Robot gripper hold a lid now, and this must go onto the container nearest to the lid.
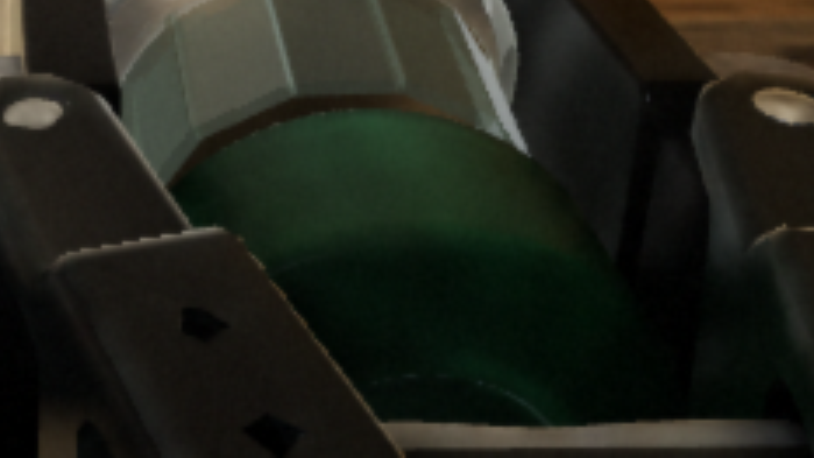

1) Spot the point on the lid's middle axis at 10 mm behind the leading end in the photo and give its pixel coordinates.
[383, 409]
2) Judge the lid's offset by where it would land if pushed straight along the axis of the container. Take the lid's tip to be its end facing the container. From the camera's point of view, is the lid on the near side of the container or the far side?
The far side.
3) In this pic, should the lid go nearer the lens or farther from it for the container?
Nearer
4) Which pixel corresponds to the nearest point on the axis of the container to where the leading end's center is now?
[352, 303]
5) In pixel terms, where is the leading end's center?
[354, 319]
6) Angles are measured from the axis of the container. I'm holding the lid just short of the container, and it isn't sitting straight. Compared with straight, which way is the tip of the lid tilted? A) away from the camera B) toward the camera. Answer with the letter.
A
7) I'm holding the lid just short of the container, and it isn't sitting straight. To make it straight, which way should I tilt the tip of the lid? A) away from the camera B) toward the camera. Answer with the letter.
B
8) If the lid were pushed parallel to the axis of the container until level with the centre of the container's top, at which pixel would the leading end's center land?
[336, 251]
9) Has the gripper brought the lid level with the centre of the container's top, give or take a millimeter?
no
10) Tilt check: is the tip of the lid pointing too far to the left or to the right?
left
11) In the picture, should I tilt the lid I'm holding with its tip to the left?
No
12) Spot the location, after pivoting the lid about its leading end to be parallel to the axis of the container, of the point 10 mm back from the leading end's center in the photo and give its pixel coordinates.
[383, 425]
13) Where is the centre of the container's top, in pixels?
[334, 236]
